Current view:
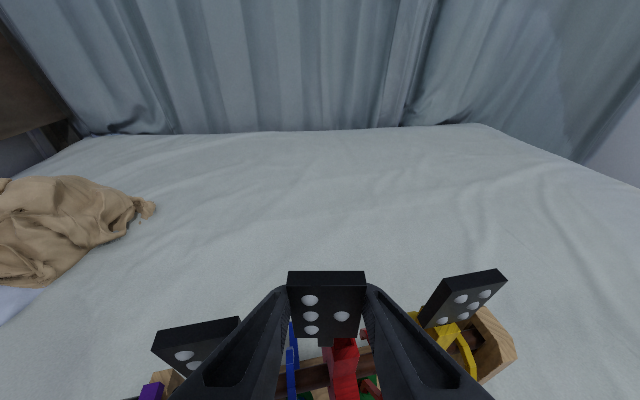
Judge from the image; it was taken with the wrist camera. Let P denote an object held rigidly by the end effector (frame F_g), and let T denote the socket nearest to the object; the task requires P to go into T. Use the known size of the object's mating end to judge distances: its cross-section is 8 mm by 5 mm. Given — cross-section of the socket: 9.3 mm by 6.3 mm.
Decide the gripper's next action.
Twist the object 11° anticlockwise, as seen from its back end. Move the object 9.0 mm to the right and 4.6 mm further from the camera. Then slide it straight in.
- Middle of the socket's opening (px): (342,339)
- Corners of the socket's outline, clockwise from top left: (332,335), (349,331), (353,345), (335,349)
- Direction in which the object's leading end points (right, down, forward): [0.01, 0.82, 0.57]
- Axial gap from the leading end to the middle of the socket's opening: 3.1 mm
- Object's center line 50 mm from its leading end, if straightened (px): (327,289)
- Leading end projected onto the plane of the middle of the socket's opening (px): (325,346)
